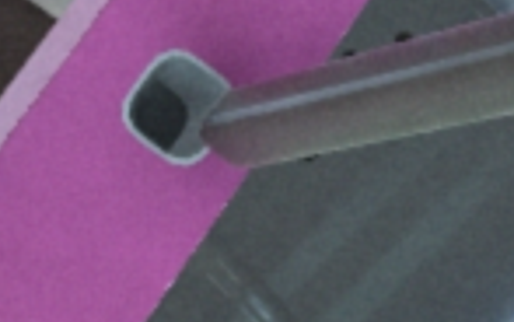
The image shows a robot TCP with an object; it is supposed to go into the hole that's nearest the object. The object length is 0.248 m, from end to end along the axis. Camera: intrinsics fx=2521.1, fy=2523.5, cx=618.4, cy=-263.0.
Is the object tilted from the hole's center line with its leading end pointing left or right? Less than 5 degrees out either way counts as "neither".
Left
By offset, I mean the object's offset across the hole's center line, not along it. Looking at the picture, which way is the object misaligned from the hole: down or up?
Down
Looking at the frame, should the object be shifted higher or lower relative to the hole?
Higher
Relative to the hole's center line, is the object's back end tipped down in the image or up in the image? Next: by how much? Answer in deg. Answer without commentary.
Up, 2 degrees
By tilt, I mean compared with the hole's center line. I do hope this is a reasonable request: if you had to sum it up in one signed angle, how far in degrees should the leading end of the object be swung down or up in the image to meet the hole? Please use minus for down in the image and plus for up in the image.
+2°
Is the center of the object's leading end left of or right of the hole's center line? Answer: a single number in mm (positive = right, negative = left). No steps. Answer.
+4
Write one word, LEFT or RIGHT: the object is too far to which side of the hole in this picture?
RIGHT
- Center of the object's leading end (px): x=234, y=129
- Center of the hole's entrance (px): x=179, y=107
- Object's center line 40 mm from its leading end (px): x=450, y=78
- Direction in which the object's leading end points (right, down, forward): [-0.50, 0.22, 0.84]
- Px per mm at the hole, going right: 12.0
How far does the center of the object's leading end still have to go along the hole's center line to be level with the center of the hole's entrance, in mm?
Hard to tell when looking along the axis: probably 0 to 15 mm. A side view would settle it.
